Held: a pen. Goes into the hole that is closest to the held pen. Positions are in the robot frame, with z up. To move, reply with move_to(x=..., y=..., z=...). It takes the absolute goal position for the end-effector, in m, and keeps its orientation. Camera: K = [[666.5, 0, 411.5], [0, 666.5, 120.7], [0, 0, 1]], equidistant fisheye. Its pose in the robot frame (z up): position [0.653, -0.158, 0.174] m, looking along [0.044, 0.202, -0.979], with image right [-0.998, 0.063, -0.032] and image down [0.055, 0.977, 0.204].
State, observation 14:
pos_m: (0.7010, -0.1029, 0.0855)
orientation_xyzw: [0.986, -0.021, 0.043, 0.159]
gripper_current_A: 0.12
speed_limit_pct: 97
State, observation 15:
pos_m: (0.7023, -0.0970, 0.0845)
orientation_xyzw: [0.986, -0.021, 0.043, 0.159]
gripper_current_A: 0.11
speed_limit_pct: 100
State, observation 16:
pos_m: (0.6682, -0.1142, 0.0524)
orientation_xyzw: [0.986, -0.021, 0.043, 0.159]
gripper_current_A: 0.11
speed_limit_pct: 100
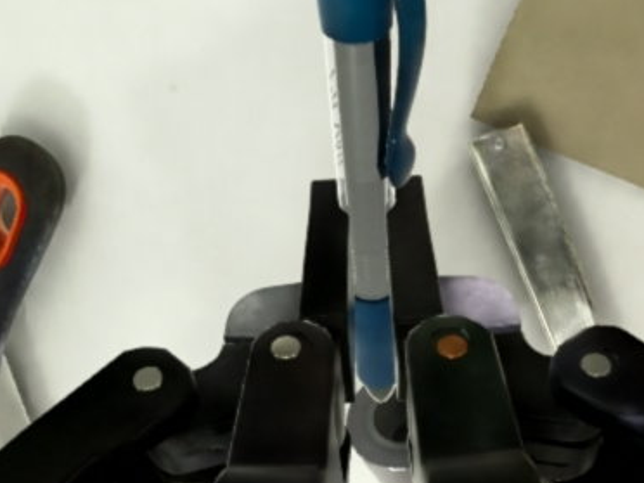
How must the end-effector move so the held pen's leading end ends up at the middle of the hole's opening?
move_to(x=0.6627, y=-0.1067, z=0.0512)
